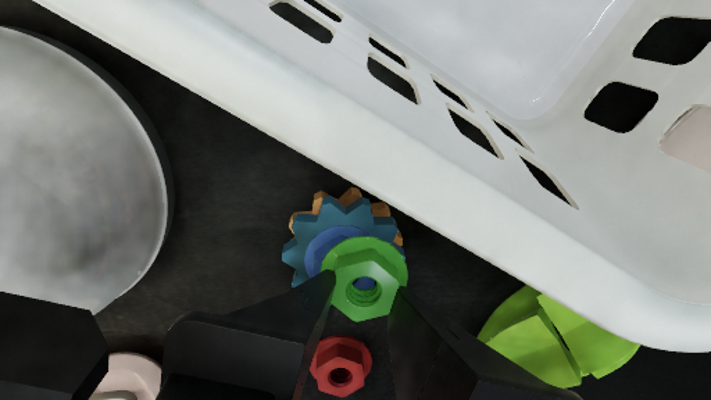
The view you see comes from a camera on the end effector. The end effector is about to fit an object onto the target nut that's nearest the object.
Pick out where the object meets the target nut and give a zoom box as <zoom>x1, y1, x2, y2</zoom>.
<zoom>230, 150, 430, 350</zoom>
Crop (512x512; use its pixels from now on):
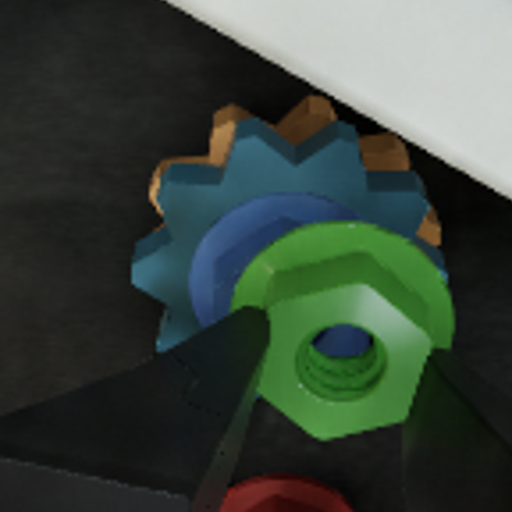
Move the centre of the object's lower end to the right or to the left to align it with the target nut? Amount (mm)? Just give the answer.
Left, 8 mm
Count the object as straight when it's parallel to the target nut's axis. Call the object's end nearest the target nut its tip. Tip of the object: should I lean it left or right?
Left.
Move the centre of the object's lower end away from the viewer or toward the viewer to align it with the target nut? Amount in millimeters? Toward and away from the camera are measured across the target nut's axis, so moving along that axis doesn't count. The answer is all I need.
Away, 4 mm
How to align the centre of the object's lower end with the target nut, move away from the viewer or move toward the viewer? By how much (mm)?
Away, 4 mm
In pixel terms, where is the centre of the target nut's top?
(290, 321)
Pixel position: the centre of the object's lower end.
(341, 319)
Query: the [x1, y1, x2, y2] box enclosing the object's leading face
[229, 218, 452, 412]
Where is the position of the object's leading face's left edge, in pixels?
(230, 322)
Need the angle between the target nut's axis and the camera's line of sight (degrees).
32°
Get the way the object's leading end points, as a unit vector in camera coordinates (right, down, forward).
[0.02, -0.37, 0.93]
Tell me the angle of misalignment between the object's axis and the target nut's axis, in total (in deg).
3°
